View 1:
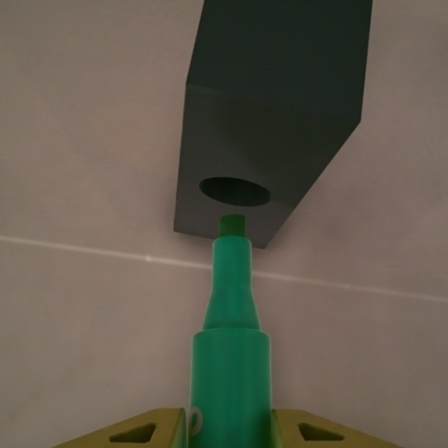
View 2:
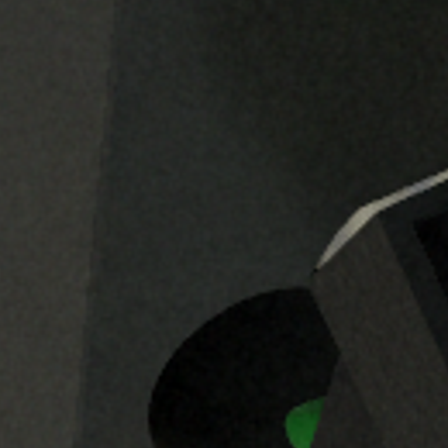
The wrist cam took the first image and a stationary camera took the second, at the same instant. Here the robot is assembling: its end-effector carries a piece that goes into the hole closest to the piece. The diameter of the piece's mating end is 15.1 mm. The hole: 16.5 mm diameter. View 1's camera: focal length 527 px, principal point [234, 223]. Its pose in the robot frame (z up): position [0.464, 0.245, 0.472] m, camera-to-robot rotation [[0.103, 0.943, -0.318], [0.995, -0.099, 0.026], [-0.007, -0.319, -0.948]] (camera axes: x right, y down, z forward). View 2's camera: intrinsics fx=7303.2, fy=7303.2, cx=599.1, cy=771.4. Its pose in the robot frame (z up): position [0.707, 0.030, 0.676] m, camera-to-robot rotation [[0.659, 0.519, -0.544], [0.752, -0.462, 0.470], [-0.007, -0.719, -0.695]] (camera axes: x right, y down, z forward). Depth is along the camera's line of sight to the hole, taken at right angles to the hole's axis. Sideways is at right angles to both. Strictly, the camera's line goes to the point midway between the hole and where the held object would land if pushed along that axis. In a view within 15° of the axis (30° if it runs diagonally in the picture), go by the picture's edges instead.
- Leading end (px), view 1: [232, 214]
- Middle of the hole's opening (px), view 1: [235, 192]
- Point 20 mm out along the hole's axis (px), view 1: [220, 279]
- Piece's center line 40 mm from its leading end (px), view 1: [231, 413]
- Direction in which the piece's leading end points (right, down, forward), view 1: [0.01, -0.90, 0.43]
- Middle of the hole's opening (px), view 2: [264, 389]
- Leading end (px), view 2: [309, 407]
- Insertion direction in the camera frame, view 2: [-0.44, -0.62, 0.65]
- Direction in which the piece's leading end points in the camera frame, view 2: [-0.57, -0.48, 0.67]
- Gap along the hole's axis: 6 mm
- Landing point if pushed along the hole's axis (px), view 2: [269, 349]
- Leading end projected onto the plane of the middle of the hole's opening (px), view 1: [237, 187]

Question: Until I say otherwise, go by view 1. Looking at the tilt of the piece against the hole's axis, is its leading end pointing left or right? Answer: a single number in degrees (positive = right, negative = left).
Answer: -8

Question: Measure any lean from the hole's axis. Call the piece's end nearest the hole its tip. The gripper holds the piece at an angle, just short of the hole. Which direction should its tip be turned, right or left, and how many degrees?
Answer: Right, 8 degrees

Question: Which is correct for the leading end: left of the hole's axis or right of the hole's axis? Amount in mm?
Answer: 0 mm

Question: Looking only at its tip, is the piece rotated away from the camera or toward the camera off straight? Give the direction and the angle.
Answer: Away from the camera, 7°

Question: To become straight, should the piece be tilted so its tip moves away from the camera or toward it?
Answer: It should be tilted so its tip moves toward the camera.

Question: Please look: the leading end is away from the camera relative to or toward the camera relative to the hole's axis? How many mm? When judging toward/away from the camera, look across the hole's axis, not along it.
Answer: Toward, 3 mm

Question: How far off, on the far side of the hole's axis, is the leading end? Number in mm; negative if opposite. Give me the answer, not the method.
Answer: -3

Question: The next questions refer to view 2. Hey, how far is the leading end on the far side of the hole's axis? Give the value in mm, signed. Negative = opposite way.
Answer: -3

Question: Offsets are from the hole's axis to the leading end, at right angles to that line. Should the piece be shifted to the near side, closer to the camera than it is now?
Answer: No

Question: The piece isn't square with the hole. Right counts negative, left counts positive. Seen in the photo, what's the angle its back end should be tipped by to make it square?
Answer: 11°

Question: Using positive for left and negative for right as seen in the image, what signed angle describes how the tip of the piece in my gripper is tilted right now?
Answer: 11°
